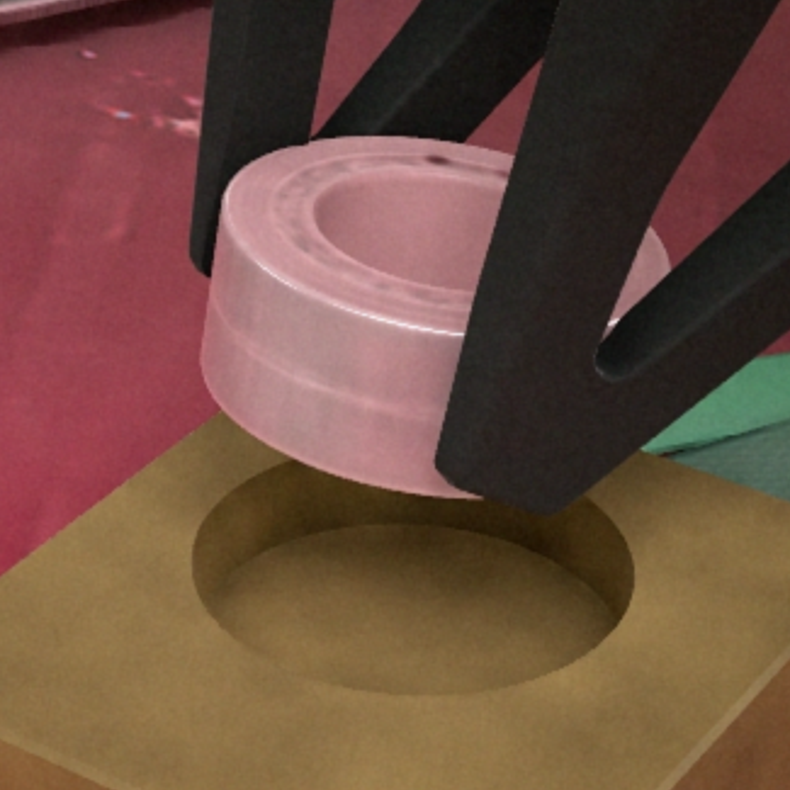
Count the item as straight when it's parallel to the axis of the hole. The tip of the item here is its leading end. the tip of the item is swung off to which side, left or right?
left

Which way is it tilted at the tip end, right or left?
left

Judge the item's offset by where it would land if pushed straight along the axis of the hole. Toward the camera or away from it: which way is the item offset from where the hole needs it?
Away

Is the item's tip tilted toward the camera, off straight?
Yes.
